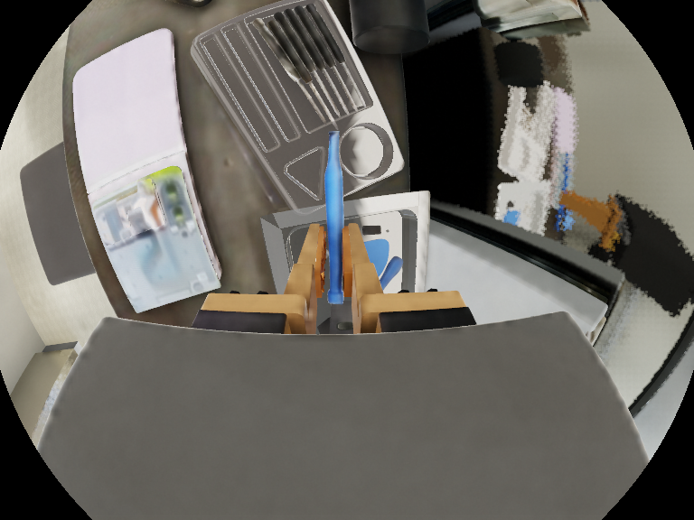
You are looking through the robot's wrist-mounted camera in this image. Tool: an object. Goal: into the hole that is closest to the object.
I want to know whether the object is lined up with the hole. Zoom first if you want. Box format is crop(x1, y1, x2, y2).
crop(290, 250, 390, 350)
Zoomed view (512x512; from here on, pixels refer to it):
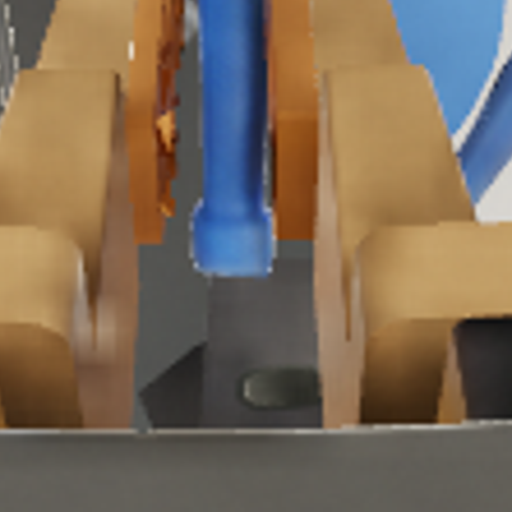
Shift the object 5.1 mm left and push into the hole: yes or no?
No. That move goes the wrong way. Swing the object's rear end 10° toward the camera, pivoting on its leading end. Shift the object 5.1 mm right. Then slide it straight in.
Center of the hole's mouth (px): (284, 387)
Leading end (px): (233, 275)
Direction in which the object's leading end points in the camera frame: [0.00, 0.88, 0.47]
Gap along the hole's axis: 20.4 mm
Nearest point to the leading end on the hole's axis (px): (281, 272)
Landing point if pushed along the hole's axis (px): (240, 391)
